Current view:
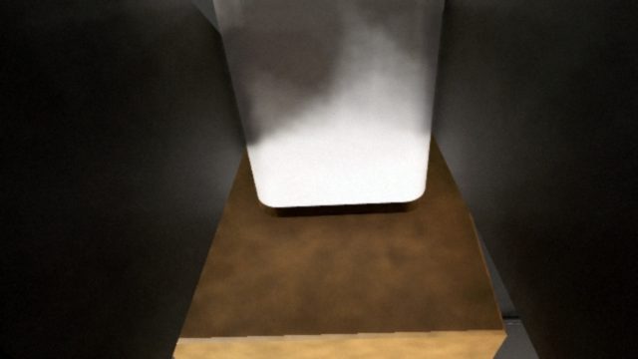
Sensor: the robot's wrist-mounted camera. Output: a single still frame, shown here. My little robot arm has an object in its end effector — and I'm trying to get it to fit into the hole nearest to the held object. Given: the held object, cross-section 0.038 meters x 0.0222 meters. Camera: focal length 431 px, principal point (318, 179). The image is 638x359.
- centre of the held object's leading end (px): (340, 173)
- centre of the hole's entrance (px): (340, 177)
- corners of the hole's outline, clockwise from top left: (265, 148), (412, 141), (428, 211), (257, 218)
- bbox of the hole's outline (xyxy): [257, 141, 428, 218]
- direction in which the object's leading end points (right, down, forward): [0.08, 0.76, 0.64]
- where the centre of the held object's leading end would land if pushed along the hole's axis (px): (340, 185)

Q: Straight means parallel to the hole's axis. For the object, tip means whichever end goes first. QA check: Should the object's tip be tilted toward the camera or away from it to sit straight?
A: The tip should be tilted 7.8° away from the camera.

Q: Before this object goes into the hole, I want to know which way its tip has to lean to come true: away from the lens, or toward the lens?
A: Away from the lens

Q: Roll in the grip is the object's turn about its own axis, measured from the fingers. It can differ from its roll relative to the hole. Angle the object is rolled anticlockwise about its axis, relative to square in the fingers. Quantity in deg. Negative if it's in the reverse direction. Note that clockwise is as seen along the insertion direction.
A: -0.9

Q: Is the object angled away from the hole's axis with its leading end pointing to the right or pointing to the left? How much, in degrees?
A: right, 0.9°

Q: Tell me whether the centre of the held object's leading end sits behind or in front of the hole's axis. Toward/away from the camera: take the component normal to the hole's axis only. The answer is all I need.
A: in front

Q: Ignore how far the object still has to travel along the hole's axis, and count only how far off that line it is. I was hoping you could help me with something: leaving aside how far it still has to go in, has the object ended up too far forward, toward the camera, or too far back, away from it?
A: forward

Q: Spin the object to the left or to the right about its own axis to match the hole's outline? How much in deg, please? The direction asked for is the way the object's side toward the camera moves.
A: right, 0.8°

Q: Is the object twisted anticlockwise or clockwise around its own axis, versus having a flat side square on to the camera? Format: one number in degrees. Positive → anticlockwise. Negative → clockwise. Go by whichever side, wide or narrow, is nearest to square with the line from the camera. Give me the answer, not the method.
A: -1.5

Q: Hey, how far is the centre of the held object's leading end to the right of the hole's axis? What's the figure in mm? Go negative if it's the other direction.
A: 0.0
